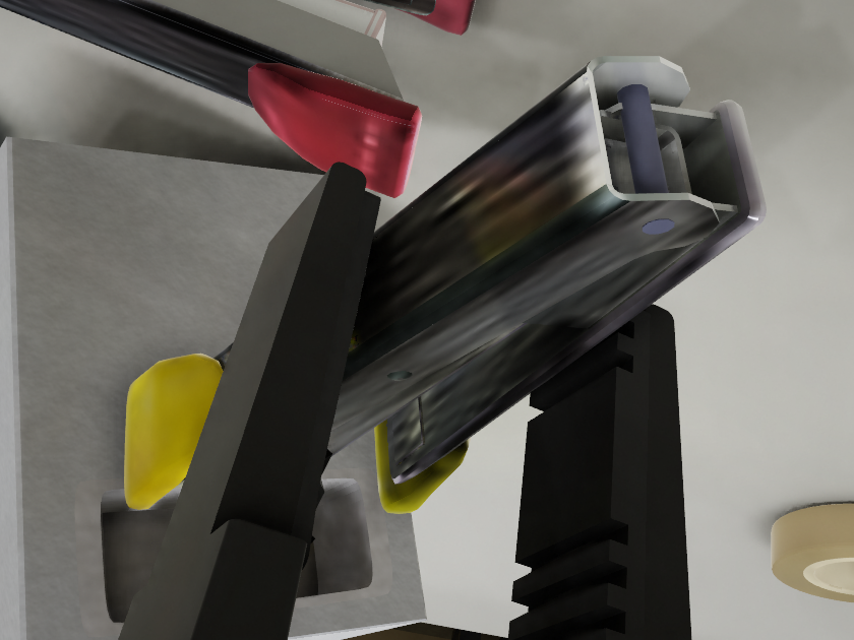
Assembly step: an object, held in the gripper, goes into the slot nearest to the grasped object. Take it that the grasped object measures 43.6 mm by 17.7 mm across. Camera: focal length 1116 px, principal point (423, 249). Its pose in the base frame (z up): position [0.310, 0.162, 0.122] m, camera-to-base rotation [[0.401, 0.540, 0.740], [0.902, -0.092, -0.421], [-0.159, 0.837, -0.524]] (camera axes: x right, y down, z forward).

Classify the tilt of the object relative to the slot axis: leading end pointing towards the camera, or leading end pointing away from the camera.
Away

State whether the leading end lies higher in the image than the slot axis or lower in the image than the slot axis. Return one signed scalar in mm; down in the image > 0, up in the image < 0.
-10

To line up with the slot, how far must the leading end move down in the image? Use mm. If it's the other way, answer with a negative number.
10

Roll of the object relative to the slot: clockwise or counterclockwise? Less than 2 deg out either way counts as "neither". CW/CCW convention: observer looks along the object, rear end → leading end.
Clockwise

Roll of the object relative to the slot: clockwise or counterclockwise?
Clockwise

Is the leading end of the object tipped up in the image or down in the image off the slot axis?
Down

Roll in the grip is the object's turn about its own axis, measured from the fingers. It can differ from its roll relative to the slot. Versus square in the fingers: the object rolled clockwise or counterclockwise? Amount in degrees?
16 deg counterclockwise

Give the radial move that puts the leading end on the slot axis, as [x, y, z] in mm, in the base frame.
[5.9, 3.9, 7.7]

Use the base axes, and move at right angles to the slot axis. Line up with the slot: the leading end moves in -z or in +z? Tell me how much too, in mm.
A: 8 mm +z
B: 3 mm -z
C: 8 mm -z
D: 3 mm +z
A

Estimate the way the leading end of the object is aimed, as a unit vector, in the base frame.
[0.62, -0.79, 0.01]
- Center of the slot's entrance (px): (245, 544)
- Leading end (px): (274, 452)
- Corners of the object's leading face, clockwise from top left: (125, 382), (404, 407), (412, 521), (119, 510)
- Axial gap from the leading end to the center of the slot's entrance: 21 mm
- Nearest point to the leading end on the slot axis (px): (305, 518)
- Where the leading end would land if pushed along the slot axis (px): (216, 483)
